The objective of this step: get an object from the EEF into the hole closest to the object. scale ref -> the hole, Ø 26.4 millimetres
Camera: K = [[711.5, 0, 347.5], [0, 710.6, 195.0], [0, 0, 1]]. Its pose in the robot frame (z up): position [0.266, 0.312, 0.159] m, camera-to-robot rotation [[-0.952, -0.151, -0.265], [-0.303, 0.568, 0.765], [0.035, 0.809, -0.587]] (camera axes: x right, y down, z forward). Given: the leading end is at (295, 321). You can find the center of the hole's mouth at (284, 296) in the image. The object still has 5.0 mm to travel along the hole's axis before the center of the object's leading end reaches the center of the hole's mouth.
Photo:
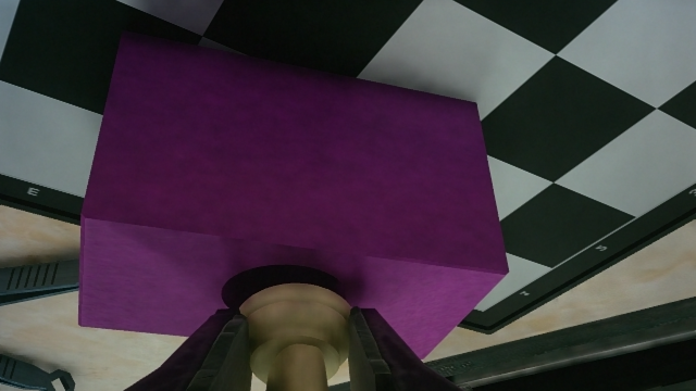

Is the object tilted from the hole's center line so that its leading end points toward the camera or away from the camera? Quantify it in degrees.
12° away

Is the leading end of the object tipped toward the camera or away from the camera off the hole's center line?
Away

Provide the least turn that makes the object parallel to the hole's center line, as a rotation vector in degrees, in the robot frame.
[-12, -3, 0]

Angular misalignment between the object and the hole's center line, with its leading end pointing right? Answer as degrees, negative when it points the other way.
0

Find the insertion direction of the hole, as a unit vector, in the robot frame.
[0.00, 0.00, -1.00]

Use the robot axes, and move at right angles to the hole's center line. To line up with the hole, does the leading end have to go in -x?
No

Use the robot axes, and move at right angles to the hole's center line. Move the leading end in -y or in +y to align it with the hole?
-y

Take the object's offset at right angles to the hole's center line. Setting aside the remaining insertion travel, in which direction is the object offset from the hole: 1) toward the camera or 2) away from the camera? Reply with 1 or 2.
2

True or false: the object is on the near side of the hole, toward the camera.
False

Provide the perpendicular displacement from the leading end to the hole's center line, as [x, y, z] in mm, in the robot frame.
[2.7, -1.0, 0.0]

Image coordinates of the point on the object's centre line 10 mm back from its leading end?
(295, 360)

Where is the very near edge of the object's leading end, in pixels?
(296, 281)

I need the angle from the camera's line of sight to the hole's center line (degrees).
62

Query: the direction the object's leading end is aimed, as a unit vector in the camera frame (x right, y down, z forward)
[-0.05, -0.66, 0.75]

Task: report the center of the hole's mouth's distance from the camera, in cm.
15.3 cm

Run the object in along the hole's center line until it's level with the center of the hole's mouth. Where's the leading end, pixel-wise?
(295, 299)

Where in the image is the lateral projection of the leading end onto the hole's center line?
(283, 317)

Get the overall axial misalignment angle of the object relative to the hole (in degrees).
12
